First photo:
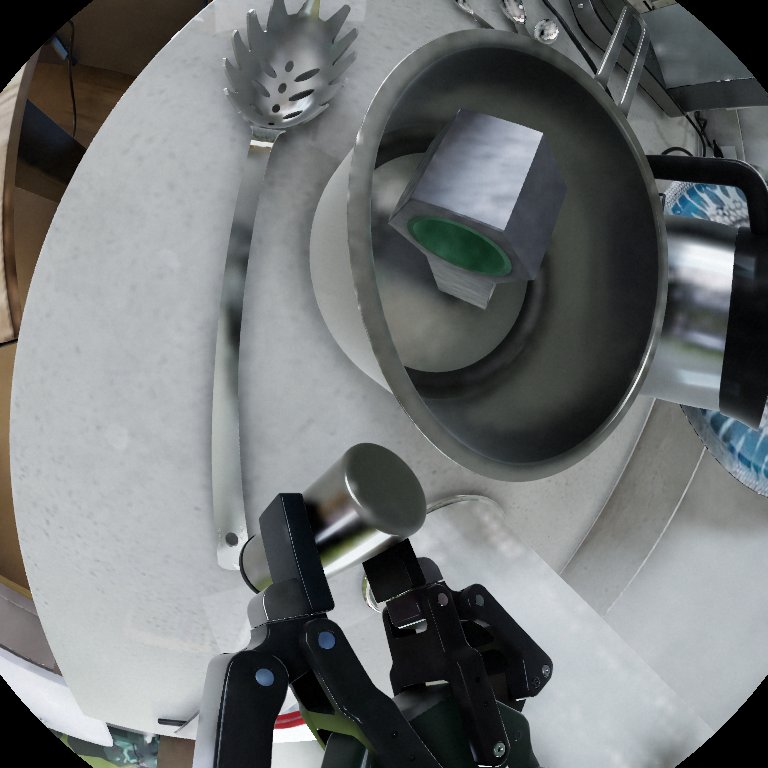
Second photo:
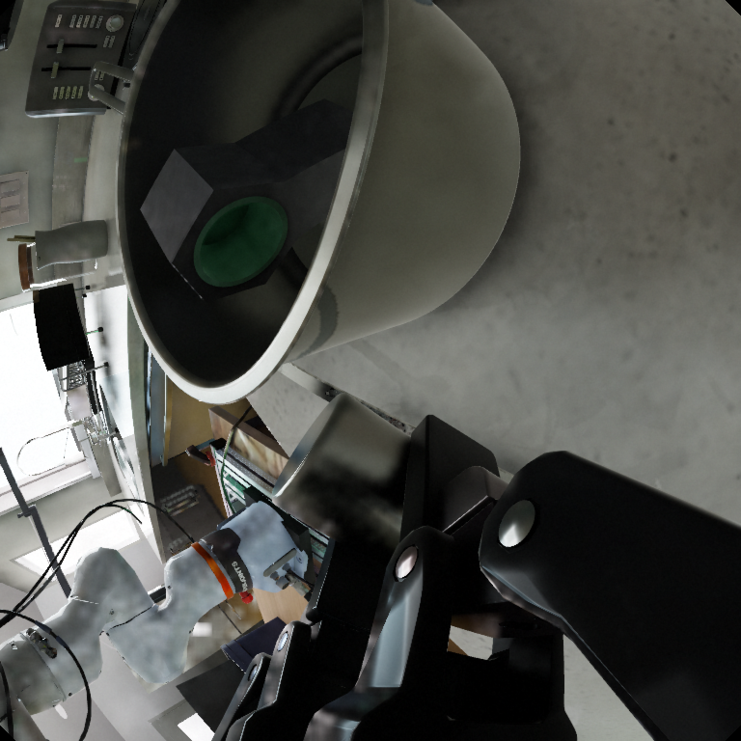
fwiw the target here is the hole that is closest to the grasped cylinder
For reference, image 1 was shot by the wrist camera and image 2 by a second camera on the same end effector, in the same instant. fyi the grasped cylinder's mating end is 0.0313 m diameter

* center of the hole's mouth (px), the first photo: (458, 248)
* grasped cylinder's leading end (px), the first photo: (390, 485)
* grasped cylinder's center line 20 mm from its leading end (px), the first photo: (350, 514)
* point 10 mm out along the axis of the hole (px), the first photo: (447, 271)
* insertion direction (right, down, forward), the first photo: [0.42, -0.90, -0.10]
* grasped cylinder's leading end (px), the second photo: (304, 444)
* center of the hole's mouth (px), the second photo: (242, 244)
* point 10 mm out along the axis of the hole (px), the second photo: (255, 258)
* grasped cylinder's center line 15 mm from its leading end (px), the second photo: (356, 478)
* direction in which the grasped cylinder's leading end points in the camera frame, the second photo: [-0.81, -0.58, -0.14]
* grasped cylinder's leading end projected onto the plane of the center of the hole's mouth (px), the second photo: (173, 256)
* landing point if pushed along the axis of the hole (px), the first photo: (506, 237)
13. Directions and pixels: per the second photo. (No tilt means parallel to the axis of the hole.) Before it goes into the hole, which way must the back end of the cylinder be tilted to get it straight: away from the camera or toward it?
The back end must be tilted 23° toward the camera.
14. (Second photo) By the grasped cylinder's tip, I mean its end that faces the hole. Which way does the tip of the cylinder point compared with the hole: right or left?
Left
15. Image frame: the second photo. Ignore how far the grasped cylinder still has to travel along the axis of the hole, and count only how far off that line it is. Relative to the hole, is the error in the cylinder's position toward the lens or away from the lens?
Toward the lens
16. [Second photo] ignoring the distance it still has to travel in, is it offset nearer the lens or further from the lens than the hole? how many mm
nearer the lens, 16.6 mm
